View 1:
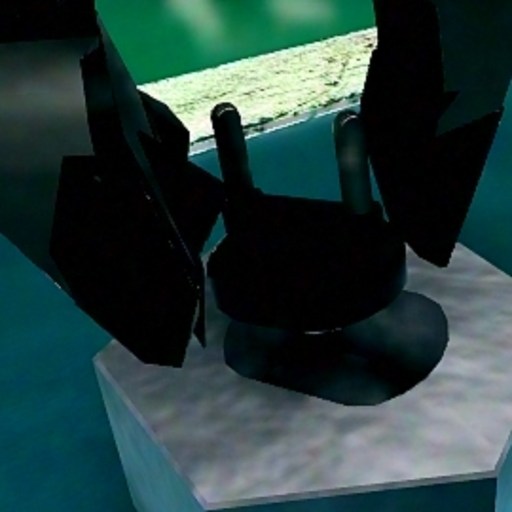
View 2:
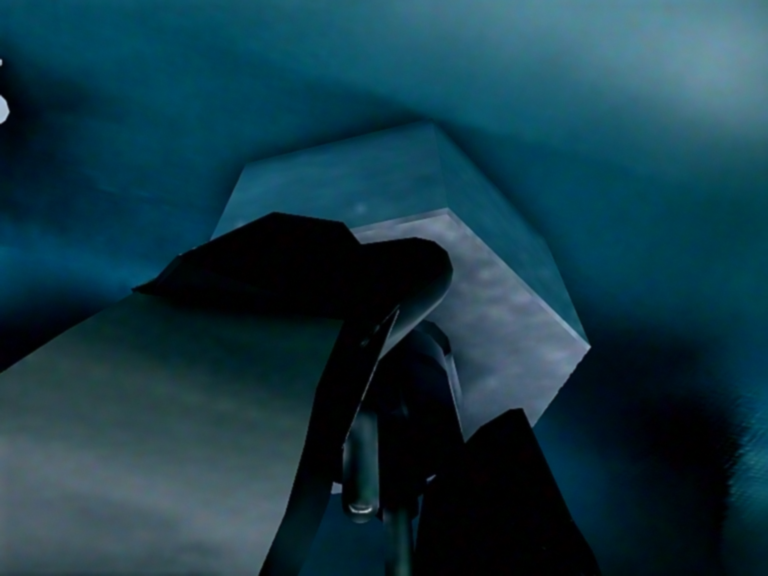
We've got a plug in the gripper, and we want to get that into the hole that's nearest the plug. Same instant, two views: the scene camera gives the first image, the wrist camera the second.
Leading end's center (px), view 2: [378, 395]
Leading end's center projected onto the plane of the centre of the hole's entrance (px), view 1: [315, 320]
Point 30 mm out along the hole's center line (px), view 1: [323, 154]
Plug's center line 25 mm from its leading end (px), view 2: [382, 544]
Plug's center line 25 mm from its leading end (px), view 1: [286, 128]
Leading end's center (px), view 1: [312, 287]
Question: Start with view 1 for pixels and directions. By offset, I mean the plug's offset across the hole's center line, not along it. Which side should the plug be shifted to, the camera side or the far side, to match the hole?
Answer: The camera side, 3.6 mm.
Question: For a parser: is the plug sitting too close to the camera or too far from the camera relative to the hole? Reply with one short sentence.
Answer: It is too far from the camera.
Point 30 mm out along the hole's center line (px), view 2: [373, 565]
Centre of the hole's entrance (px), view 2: [376, 385]
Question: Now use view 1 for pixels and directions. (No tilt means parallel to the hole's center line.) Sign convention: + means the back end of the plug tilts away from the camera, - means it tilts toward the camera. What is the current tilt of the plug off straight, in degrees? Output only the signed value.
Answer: +6
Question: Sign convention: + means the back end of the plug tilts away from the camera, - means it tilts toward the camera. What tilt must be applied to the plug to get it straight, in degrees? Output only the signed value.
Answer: -6
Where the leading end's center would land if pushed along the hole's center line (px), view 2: [378, 366]
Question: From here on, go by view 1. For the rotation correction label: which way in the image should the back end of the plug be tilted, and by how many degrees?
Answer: Right, 3°
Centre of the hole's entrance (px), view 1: [337, 332]
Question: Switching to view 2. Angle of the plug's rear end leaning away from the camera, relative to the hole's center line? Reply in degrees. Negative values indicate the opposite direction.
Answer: -7
